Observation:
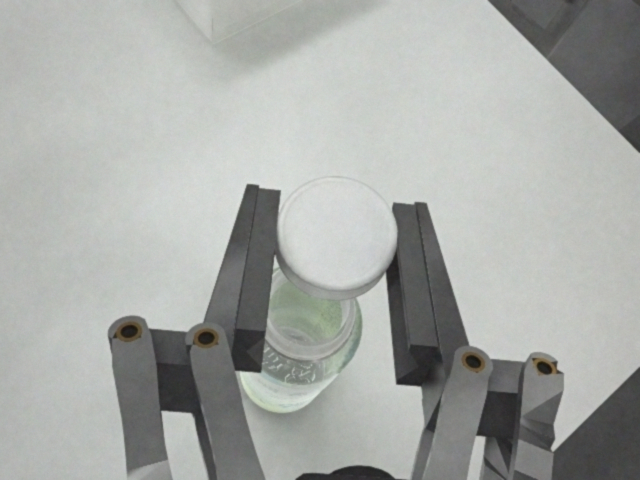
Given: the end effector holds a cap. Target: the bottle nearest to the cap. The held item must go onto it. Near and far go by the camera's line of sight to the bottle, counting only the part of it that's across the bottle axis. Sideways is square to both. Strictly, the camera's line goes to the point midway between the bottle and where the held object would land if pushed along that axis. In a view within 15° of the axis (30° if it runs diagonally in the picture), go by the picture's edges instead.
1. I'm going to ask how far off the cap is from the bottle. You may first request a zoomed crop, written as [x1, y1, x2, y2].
[180, 150, 450, 420]
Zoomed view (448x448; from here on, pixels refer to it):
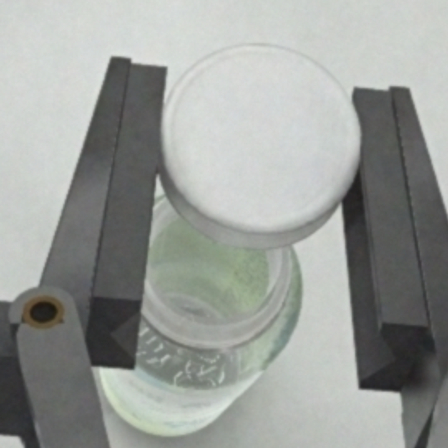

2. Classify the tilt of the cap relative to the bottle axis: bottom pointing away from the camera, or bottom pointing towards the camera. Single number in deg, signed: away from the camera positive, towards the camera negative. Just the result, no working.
3

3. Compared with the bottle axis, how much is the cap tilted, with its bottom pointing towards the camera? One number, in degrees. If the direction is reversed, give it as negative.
-3

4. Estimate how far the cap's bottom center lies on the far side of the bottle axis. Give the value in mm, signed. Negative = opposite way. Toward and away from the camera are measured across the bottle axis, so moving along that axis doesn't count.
12.7

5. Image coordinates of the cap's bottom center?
(254, 154)

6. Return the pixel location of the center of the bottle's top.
(215, 251)

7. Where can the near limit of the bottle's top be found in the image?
(187, 320)

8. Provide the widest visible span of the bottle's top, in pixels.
149 px

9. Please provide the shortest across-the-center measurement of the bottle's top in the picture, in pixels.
143 px

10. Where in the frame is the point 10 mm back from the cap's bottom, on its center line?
(259, 138)

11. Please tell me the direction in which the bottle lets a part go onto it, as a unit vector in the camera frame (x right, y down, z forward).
[-0.12, 0.36, 0.92]

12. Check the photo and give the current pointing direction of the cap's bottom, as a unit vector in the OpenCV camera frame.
[-0.09, 0.33, 0.94]

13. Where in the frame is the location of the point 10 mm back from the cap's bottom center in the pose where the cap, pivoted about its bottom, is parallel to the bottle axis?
(261, 136)

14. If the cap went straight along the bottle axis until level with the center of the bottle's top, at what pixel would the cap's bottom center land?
(234, 203)

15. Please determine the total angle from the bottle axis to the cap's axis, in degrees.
3°
